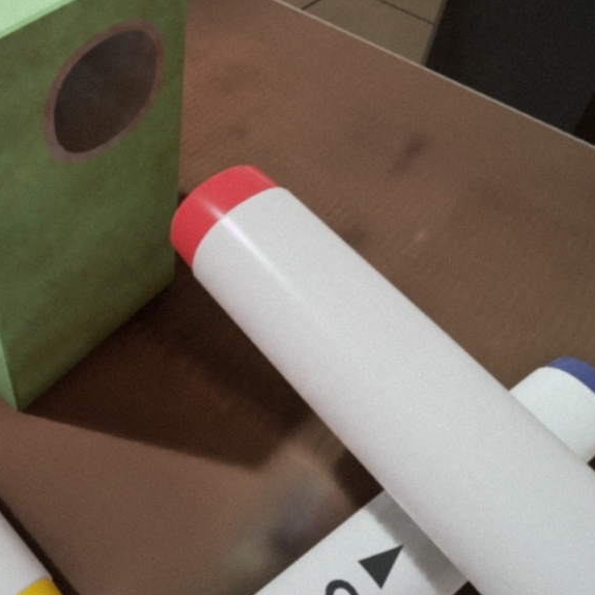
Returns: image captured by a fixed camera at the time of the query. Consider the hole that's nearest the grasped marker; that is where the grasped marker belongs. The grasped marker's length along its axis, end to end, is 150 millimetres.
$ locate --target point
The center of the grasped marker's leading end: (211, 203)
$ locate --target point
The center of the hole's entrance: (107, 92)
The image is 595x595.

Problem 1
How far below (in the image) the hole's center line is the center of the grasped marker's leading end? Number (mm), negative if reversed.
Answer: +4.8
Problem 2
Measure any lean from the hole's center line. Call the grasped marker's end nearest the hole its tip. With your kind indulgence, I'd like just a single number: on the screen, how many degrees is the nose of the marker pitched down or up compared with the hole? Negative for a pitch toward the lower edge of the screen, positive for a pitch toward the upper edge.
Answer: +11°
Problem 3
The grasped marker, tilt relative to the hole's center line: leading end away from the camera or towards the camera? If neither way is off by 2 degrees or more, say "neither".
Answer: neither
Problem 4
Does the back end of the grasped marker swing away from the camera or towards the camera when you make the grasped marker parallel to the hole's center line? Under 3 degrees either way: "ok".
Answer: ok
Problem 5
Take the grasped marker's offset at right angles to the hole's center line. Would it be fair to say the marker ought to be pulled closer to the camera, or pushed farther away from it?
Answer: pulled
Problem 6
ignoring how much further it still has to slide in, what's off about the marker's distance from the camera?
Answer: it's too far
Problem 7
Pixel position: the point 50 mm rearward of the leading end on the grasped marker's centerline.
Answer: (545, 538)
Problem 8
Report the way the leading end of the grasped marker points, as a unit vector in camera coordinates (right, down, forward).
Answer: [-0.63, -0.64, 0.44]
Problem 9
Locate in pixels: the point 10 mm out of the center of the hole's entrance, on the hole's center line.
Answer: (162, 126)
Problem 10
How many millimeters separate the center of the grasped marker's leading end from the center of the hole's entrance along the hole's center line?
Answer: 21.2 mm
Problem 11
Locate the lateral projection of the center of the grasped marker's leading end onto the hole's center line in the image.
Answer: (229, 168)
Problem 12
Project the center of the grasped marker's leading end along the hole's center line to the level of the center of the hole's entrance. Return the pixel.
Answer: (93, 125)
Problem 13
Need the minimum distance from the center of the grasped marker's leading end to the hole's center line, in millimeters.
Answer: 5.0 mm
